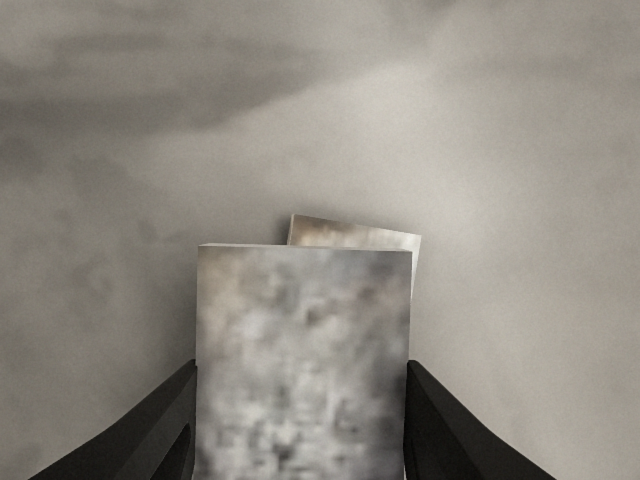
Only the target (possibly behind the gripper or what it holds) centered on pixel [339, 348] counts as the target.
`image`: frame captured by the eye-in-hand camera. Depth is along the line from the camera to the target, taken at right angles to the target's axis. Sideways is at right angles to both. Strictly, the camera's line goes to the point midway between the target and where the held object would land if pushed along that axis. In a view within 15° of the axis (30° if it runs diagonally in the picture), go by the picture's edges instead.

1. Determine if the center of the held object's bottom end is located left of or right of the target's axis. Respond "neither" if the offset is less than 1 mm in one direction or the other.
Left
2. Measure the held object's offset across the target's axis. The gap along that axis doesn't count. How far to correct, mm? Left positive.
-14.4 mm
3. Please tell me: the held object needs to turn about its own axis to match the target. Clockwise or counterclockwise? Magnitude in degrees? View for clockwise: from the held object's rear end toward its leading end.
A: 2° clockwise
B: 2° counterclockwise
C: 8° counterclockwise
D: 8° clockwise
D
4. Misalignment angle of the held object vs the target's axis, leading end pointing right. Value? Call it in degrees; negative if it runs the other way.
7
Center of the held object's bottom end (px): (302, 383)
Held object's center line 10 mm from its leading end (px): (301, 398)
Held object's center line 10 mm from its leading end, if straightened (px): (307, 397)
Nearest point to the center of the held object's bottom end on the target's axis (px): (357, 370)
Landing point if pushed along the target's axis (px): (293, 358)
